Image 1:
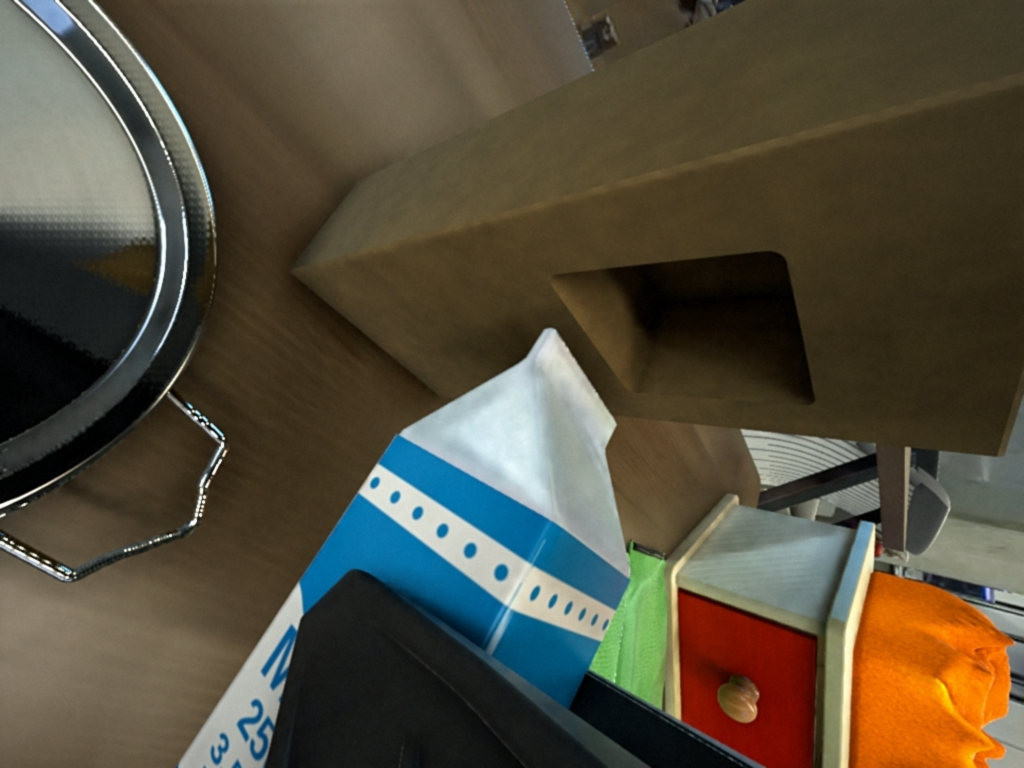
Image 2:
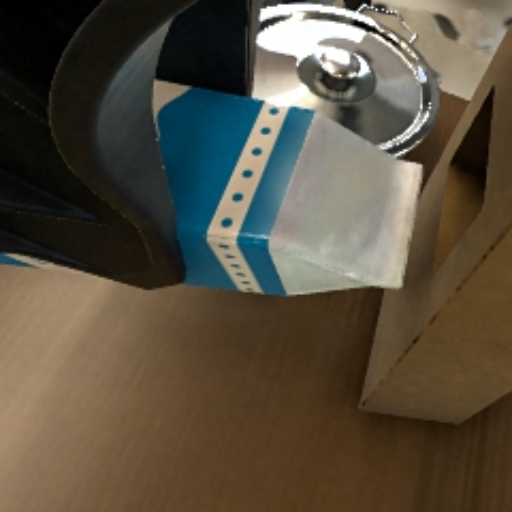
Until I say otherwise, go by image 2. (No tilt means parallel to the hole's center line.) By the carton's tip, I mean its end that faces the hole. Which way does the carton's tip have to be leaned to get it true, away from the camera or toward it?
Away
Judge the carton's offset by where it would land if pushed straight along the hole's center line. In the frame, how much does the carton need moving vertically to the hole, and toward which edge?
14.3 mm, toward the top edge
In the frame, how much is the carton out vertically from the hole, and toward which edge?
14.3 mm, toward the bottom edge
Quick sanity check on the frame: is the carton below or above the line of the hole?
Below
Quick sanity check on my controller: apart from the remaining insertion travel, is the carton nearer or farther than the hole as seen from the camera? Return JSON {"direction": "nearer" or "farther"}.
{"direction": "farther"}
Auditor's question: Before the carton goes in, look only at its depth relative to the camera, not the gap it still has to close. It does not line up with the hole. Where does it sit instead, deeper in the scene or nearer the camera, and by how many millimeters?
Deeper in the scene, 13.7 mm
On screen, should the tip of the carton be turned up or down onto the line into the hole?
down
